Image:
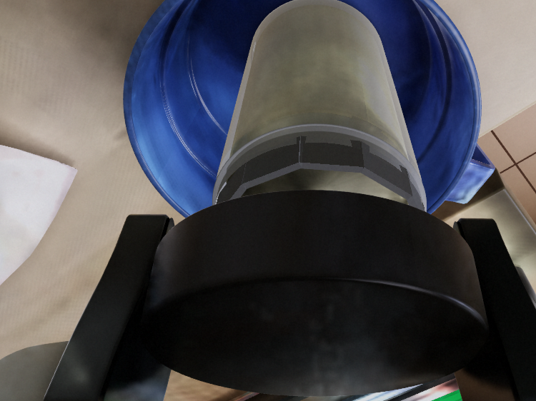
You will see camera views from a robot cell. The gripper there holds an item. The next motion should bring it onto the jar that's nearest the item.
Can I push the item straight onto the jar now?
Not yet. Tilt the item's back end 15 deg toward the viewer, pivoting on its leading end. Shift the item 12 mm away from the viewer. Then push it straight on.
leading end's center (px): (317, 276)
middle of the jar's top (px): (320, 250)
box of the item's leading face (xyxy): [155, 184, 472, 333]
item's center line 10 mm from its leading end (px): (317, 334)
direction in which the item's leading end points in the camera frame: [-0.03, -0.79, 0.61]
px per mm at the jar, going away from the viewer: 3.4
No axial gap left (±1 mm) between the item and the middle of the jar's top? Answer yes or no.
no
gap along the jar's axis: 18 mm
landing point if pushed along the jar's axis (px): (318, 207)
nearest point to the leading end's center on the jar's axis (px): (320, 320)
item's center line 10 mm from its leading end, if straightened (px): (317, 325)
